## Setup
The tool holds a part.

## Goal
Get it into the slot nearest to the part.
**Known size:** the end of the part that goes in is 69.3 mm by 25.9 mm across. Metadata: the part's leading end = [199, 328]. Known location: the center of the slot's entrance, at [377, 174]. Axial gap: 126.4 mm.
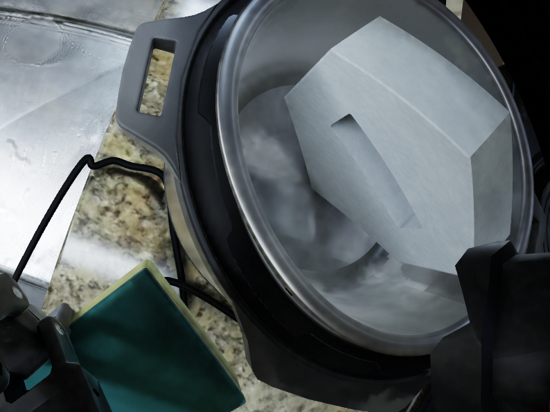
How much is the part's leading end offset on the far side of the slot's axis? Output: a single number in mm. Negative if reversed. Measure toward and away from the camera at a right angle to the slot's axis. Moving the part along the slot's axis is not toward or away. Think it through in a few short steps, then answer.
Leading end at [199, 328], slot at [377, 174]
Gap along the axis ≈ 126.4 mm
Pushed straight in, it lands at [410, 149]
Its miss has a component of 40.8 px towards the camera
Scale that way ≈ 1.01 px/mm
Offset = 40.8 / 1.01 = 40.4 mm
So: -40.4
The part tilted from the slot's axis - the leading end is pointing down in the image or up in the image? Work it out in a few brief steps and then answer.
Leading end at [199, 328]
30 mm back along its center line: [141, 367]
If it were straight, that would be at [142, 372]
The difference has a component of 4.4 px up in the image
At about 2.38 px/mm, that's 4.4 / 2.38 = 1.8 mm
Its tail end leans asin(1.8 / 30) = 3° that way, so its leading end points down in the image
So: down
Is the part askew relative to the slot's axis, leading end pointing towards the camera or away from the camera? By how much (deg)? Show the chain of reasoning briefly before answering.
If it were straight, the part would be seen about 95° from end-on
It's seen about 99° from end-on
Its tail end leans 99 - 95 = 4° away from the camera, so its leading end points towards the camera
So: towards, 4°
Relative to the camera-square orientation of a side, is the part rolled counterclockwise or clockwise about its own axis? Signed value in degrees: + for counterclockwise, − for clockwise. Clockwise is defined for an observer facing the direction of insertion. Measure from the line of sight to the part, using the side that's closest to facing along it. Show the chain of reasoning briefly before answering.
Across its leading end, its midline runs from [146, 261] to [243, 386]
Square to the camera, that would run from [151, 259] to [245, 398]
So it's rolled about 21° clockwise
So: -21
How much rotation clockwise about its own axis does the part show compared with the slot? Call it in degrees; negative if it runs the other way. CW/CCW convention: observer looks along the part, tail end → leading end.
5
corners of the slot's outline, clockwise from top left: [328, 125], [350, 113], [423, 229], [396, 227]
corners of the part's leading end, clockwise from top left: [148, 255], [239, 373], [248, 403], [145, 269]
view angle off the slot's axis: 60°
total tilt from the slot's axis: 5°
